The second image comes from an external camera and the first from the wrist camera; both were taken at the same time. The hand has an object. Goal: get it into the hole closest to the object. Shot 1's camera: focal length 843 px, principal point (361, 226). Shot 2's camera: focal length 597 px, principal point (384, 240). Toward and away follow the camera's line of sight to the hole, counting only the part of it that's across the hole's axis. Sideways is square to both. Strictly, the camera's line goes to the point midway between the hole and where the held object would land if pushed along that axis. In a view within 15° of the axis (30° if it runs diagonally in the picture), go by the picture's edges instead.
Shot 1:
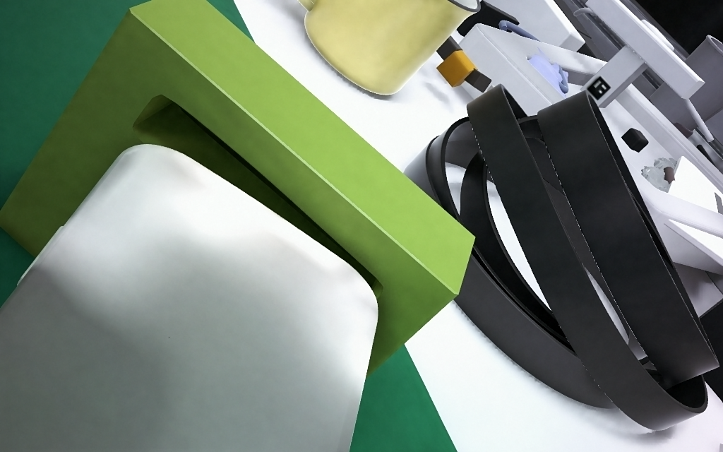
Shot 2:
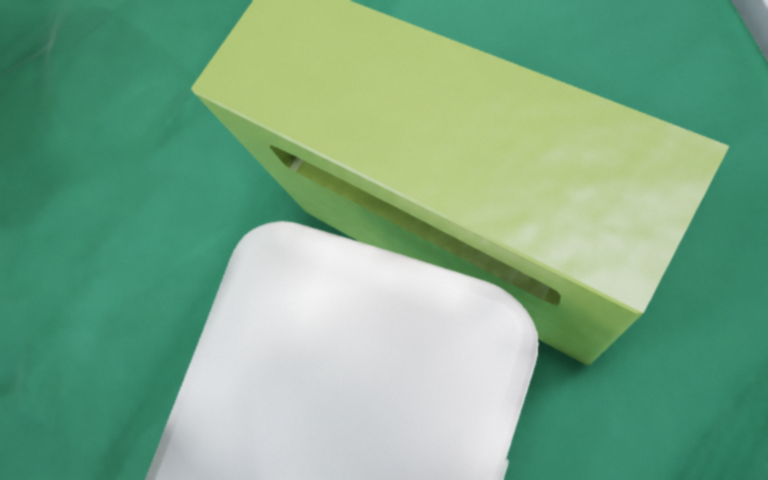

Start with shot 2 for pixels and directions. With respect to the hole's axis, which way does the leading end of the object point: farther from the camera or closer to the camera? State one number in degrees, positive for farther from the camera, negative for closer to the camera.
-2
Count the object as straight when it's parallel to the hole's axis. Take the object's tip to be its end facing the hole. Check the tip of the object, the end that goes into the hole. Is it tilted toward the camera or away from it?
Toward the camera
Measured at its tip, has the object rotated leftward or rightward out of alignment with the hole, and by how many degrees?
Leftward, 12°
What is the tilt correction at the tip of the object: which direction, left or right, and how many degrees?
Right, 12°
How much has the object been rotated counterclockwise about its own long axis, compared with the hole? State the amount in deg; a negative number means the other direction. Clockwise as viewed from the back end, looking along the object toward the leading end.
2
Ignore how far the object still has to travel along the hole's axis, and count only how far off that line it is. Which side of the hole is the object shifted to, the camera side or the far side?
The camera side, 3.2 mm.
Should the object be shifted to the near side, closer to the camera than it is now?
No
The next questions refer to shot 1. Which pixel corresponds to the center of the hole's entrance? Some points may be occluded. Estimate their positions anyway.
(259, 208)
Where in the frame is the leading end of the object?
(259, 220)
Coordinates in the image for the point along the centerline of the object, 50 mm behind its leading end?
(199, 358)
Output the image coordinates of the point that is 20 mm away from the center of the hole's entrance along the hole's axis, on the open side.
(230, 239)
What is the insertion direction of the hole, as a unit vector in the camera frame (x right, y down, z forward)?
[0.24, -0.40, 0.88]
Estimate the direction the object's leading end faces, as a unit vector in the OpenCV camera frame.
[0.15, -0.57, 0.80]
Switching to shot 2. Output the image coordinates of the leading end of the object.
(390, 253)
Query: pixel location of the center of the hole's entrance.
(404, 220)
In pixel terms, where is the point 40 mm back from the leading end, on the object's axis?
(331, 424)
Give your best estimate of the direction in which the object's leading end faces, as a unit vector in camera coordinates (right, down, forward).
[0.33, -0.94, 0.14]
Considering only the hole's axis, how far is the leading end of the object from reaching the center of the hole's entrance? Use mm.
8.8 mm
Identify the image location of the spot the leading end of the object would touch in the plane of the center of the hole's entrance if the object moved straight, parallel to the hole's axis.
(410, 220)
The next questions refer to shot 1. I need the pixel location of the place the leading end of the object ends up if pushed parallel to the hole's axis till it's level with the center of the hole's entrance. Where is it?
(271, 207)
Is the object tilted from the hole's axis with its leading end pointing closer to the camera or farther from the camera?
Closer
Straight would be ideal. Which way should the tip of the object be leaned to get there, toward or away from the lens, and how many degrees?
Away from the lens, 5°
